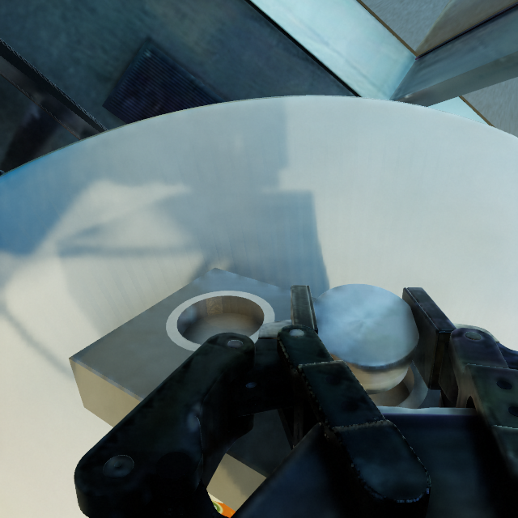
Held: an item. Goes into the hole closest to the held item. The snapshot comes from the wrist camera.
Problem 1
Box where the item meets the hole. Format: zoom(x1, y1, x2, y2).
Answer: zoom(270, 260, 460, 450)
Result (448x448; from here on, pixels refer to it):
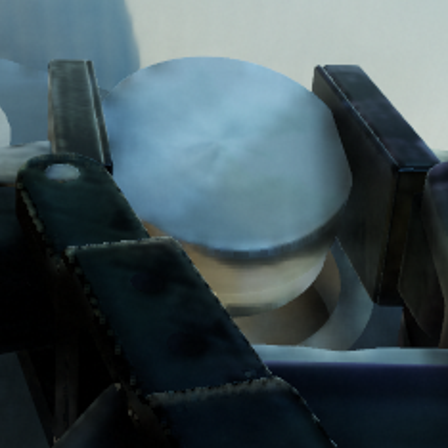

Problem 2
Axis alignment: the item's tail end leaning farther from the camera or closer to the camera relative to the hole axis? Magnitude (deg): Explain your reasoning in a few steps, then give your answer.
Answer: Leading end at [207, 215]
10 mm back along its center line: [214, 175]
If it were straight, that would be at [211, 165]
The difference has a component of 8.5 px closer to the camera
At about 3.74 px/mm, that's 8.5 / 3.74 = 2.3 mm
Its tail end leans asin(2.3 / 10) = 13° that way, so its leading end points farther from the camera
=> 13 degrees closer

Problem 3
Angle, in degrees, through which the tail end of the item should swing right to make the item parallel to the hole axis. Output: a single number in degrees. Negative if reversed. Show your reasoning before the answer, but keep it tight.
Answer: Leading end at [207, 215]
10 mm back along its center line: [214, 175]
If it were straight, that would be at [211, 165]
The difference has a component of 3.8 px right
At about 6.54 px/mm, that's 3.8 / 6.54 = 0.6 mm
Its tail end leans asin(0.6 / 10) = 3° that way, so its leading end points left
=> -3

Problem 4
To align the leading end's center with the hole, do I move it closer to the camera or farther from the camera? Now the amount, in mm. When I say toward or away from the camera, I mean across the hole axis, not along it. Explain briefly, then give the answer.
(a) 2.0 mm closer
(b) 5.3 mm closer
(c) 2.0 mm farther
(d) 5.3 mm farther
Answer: Leading end at [207, 215], hole at [206, 262]
Gap along the axis ≈ 5.2 mm
Pushed straight in, it lands at [206, 240]
Its miss has a component of 21.6 px farther from the camera
Scale that way ≈ 4.04 px/mm
Offset = 21.6 / 4.04 = 5.3 mm
=> b
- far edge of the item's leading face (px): [214, 130]
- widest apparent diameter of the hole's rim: 263 px
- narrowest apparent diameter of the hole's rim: 171 px
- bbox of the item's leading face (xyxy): [91, 129, 328, 317]
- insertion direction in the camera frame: [0.05, 0.89, 0.44]
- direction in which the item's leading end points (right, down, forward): [0.05, 0.77, 0.64]
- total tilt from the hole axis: 14 degrees
